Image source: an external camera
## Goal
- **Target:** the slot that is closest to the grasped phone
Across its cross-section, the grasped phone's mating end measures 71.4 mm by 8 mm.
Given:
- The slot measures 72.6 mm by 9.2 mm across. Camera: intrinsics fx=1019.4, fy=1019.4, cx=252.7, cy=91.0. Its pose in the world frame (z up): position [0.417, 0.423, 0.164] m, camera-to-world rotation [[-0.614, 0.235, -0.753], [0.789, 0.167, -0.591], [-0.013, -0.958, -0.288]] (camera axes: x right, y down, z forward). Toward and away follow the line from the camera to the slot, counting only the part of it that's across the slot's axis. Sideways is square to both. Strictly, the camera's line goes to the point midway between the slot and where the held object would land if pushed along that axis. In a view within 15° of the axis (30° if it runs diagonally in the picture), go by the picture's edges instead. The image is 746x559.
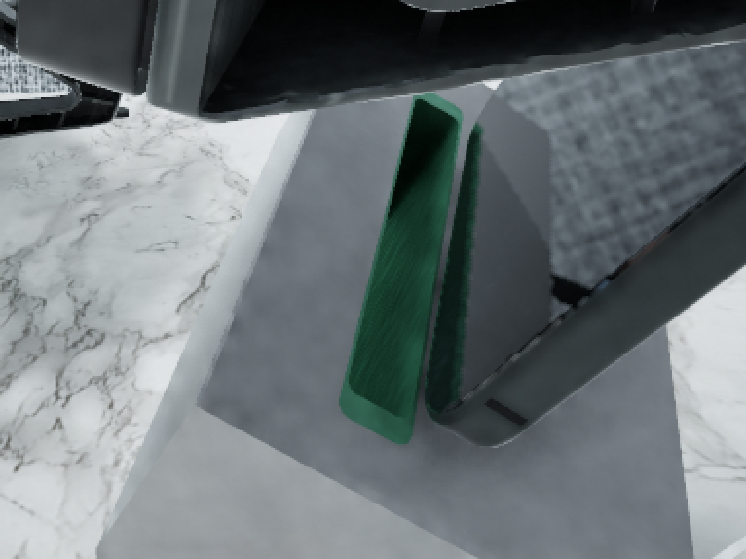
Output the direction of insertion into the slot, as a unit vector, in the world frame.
[0.00, -0.53, -0.85]
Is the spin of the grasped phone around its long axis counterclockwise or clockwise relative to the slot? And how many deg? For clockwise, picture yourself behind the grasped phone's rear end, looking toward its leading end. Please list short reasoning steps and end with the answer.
Across its leading end, its midline runs from [443, 250] to [488, 277]
Matched to the slot, that would run from [444, 250] to [488, 277]
So it's rolled about 1° counterclockwise
Answer: 1 degree counterclockwise
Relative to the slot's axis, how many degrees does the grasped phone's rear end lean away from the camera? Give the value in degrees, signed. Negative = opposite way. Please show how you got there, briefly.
If it were straight, the grasped phone would be seen about 55° from end-on
It's seen about 53° from end-on
Its rear end leans 55 - 53 = 2° towards the camera, so its leading end points away from the camera
Answer: -2
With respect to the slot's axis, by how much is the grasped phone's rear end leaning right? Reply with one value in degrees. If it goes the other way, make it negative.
5
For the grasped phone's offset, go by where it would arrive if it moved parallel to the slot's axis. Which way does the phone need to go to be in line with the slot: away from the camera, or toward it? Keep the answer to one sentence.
It needs to go away from the camera.
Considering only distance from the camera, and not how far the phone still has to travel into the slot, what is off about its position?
It is too close to the camera
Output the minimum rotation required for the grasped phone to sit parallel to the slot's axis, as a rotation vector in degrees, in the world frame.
[5, -1, 1]
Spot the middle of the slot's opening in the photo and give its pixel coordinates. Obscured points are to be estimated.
[414, 228]
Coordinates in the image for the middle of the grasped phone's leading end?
[466, 264]
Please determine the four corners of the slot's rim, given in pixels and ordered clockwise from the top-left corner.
[416, 96], [460, 120], [410, 423], [346, 388]
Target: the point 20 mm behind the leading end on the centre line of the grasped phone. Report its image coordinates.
[552, 181]
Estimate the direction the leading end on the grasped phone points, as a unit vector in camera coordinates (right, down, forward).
[-0.45, 0.66, 0.61]
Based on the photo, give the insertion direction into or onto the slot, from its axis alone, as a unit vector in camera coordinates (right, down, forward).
[-0.41, 0.72, 0.56]
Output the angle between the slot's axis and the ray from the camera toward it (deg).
55
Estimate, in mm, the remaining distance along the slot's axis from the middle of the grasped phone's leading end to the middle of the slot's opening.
4.6 mm
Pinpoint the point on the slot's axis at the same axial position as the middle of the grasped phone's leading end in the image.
[429, 209]
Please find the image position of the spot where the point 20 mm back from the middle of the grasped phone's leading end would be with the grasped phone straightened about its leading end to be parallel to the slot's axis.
[544, 170]
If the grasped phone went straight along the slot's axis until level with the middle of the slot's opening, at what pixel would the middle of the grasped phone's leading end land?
[449, 283]
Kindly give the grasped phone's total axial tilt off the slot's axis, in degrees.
5
